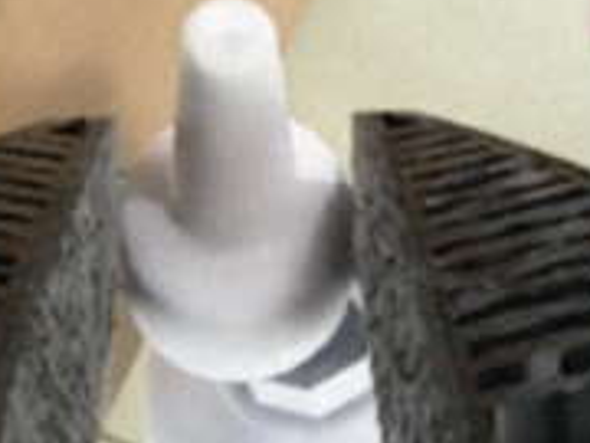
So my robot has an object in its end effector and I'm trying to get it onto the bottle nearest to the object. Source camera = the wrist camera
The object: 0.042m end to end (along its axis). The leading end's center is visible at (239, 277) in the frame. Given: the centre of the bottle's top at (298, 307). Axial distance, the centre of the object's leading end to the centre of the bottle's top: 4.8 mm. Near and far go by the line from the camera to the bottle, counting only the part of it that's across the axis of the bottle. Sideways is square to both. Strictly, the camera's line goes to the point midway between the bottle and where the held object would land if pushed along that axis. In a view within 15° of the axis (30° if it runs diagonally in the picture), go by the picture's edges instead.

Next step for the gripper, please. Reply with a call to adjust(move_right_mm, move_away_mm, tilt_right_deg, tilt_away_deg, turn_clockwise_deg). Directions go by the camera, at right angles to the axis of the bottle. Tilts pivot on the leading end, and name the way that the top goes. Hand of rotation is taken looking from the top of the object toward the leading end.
adjust(3.9, -3.0, -7, -4, 0)
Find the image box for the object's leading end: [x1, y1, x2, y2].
[124, 173, 353, 386]
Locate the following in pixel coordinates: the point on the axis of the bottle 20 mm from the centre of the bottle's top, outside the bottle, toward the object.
(276, 238)
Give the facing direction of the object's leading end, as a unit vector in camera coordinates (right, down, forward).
[-0.07, 0.45, 0.89]
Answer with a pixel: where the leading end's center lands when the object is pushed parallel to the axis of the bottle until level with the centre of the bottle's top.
(245, 292)
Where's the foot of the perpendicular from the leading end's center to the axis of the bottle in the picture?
(294, 292)
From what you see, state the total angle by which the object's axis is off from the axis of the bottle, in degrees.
8
